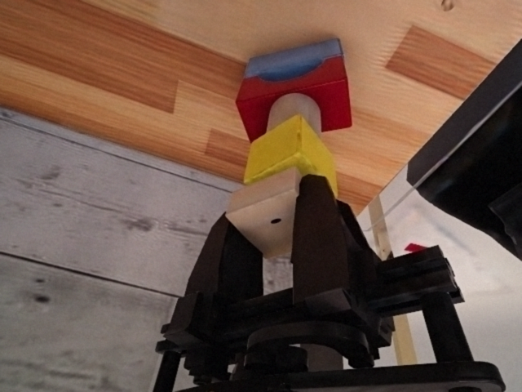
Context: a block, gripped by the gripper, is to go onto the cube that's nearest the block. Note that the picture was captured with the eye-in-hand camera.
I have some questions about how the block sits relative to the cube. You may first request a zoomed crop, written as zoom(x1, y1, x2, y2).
zoom(180, 110, 380, 310)
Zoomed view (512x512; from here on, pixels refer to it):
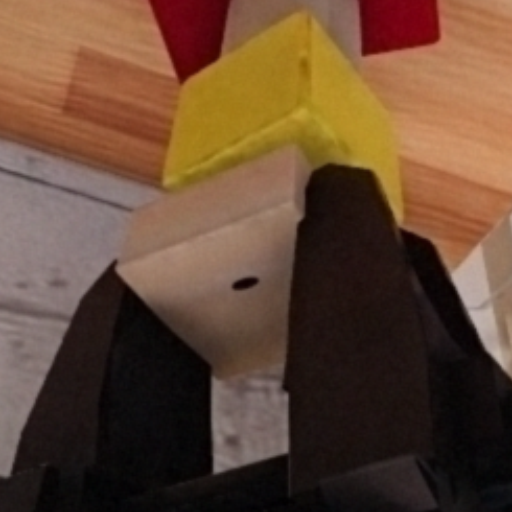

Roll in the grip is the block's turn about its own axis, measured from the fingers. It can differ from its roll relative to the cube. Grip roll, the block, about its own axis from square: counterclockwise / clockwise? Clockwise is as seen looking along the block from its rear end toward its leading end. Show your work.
Across its leading end, its midline runs from (182, 266) to (341, 209)
Square in the fingers, that would run from (187, 271) to (336, 203)
So it's rolled about 6° clockwise
Answer: Clockwise

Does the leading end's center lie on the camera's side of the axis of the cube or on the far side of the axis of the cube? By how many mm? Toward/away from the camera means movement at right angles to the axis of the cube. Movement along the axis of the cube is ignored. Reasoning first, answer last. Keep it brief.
Leading end at (257, 239), cube at (281, 207)
Gap along the axis ≈ 4.4 mm
Pushed straight on, it lands at (259, 220)
Its miss has a component of 13.8 px away from the camera
Scale that way ≈ 4.37 px/mm
Offset = 13.8 / 4.37 = 3.2 mm
Answer: Far side, 3.2 mm

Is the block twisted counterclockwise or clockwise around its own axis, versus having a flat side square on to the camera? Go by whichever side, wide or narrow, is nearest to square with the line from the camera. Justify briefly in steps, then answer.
Across its leading end, its midline runs from (182, 266) to (341, 209)
Square to the camera, that would run from (167, 227) to (349, 250)
So it's rolled about 35° counterclockwise
Answer: Counterclockwise

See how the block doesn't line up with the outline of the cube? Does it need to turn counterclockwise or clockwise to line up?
counterclockwise

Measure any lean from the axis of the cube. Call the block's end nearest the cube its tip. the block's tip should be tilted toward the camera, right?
yes

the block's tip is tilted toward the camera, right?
no
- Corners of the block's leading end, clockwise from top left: (131, 206), (296, 139), (381, 271), (227, 319)
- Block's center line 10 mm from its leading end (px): (252, 284)
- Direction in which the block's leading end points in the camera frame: [0.13, -0.67, 0.73]
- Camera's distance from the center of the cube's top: 12.9 cm
